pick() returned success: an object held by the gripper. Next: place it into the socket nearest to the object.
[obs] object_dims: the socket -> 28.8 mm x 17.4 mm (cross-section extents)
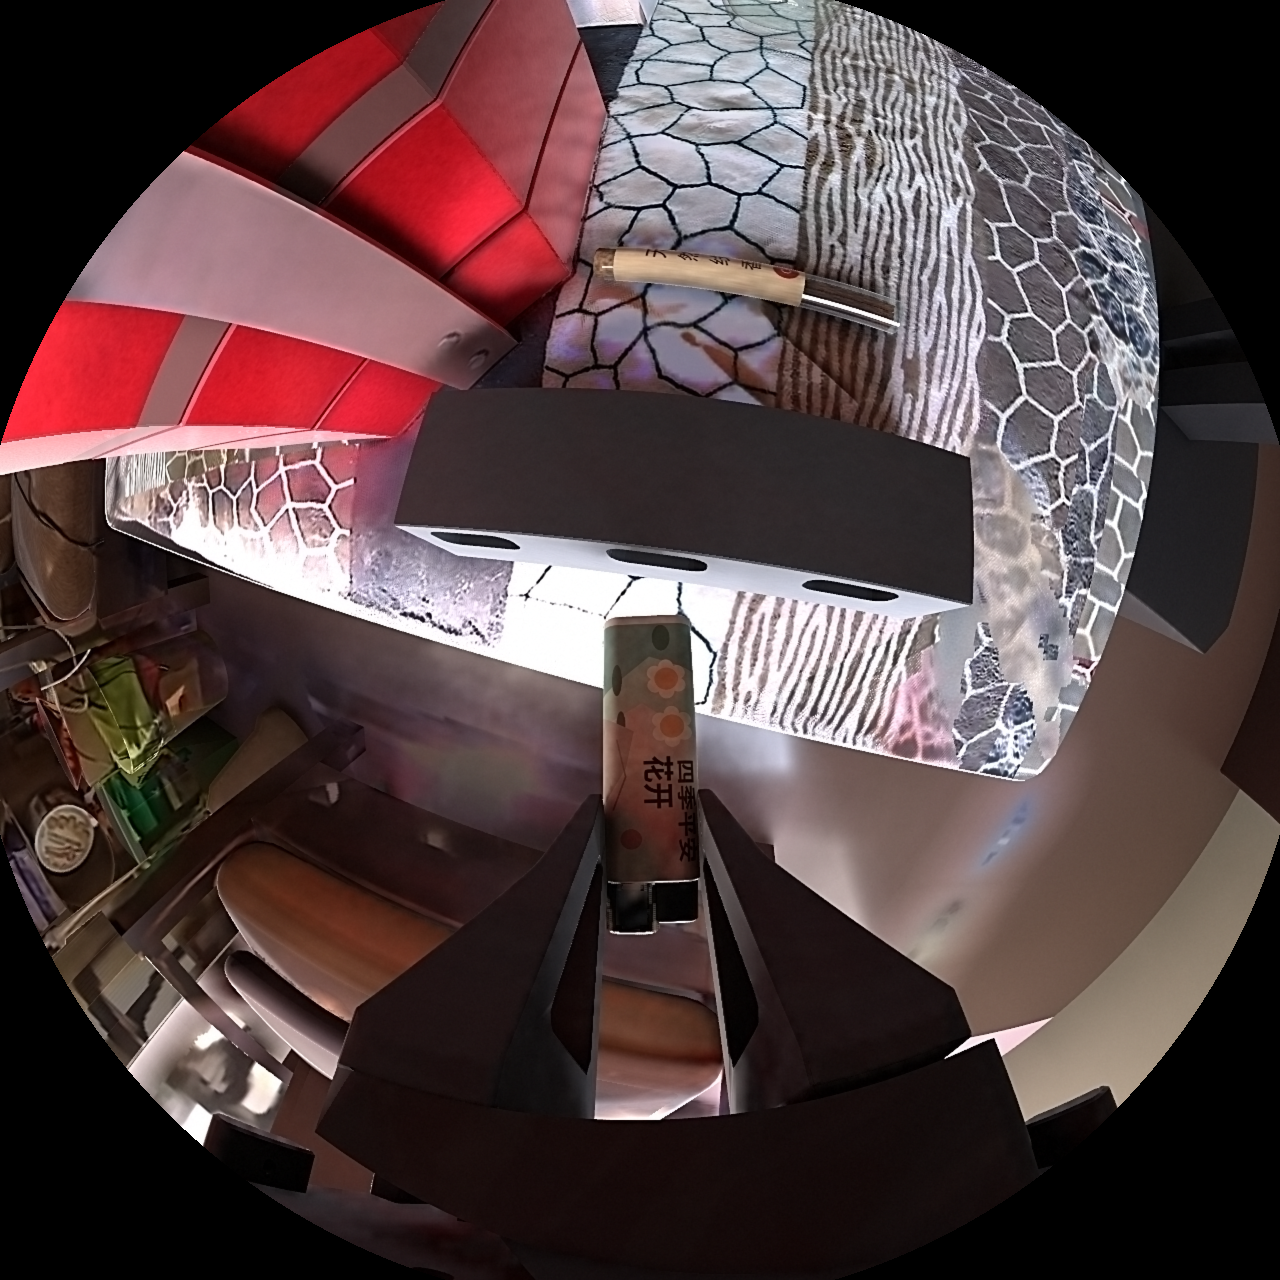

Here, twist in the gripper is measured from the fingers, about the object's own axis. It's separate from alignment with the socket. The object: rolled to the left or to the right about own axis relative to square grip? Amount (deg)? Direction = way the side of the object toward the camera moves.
left, 1.3°

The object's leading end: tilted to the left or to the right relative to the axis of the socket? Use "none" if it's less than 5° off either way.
left

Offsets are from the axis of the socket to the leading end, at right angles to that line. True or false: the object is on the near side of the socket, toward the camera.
True

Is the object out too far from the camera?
No

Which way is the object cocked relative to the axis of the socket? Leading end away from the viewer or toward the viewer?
away

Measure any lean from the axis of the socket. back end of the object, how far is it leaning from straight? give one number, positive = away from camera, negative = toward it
-19.7°

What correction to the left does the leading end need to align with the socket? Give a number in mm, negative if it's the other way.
-0.1

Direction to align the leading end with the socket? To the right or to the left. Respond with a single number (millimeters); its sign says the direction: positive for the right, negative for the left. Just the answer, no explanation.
0.1

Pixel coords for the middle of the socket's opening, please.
(656, 560)

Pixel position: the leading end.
(647, 623)

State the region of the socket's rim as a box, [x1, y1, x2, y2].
[606, 548, 707, 571]

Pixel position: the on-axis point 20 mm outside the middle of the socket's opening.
(646, 629)

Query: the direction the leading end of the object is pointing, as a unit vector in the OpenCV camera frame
[-0.02, -0.93, 0.36]

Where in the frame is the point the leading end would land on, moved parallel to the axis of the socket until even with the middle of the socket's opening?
(656, 558)

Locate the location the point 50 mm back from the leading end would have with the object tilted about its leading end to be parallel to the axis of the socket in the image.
(620, 798)
